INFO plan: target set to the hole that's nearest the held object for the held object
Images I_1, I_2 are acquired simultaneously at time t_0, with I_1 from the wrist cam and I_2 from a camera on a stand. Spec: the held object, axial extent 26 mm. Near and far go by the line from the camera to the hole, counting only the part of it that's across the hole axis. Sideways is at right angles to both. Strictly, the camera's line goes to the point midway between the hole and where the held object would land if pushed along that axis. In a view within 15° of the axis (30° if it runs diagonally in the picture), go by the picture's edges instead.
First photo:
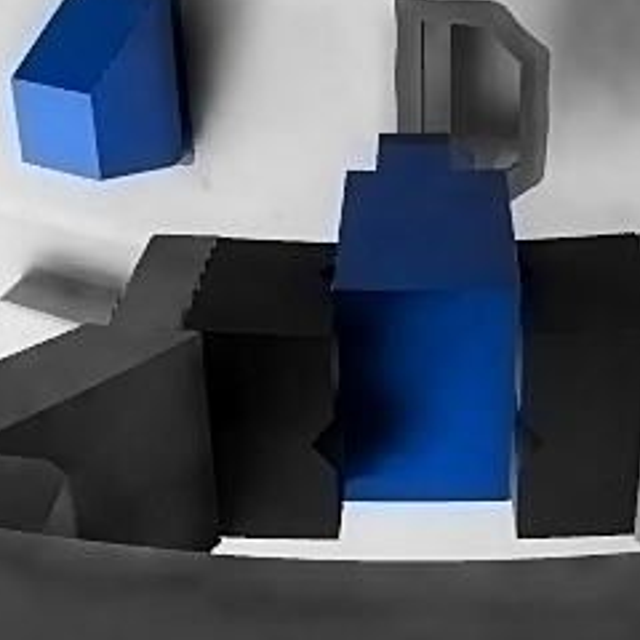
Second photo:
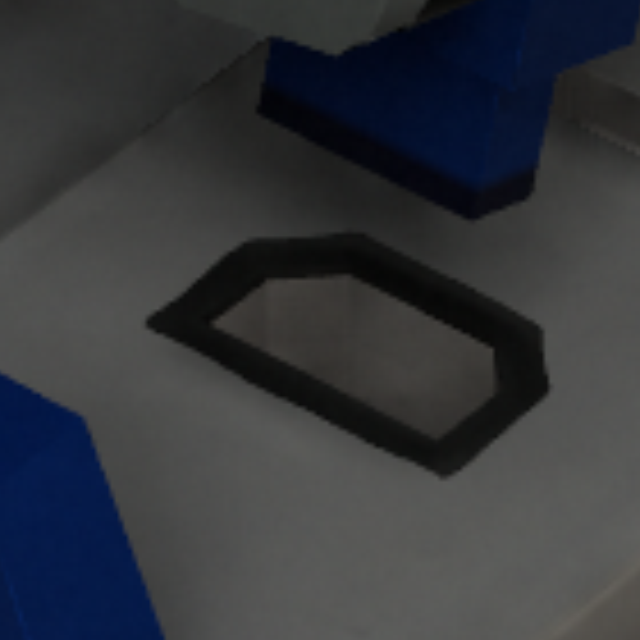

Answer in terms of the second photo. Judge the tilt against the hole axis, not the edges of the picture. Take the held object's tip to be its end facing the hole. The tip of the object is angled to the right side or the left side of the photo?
It is angled to the left side.
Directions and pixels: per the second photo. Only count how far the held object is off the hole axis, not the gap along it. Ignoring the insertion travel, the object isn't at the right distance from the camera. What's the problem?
It's too close to the camera.
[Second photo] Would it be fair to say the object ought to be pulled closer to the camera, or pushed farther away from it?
pushed
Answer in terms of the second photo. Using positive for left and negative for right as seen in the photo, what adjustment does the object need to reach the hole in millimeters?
+1.9 mm
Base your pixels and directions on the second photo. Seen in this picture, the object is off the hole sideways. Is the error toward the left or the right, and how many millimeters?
Toward the right, 1.9 mm
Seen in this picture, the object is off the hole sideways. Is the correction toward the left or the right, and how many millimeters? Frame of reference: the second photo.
Toward the left, 1.9 mm
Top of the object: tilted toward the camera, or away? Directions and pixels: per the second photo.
Away
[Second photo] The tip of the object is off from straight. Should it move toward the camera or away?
away
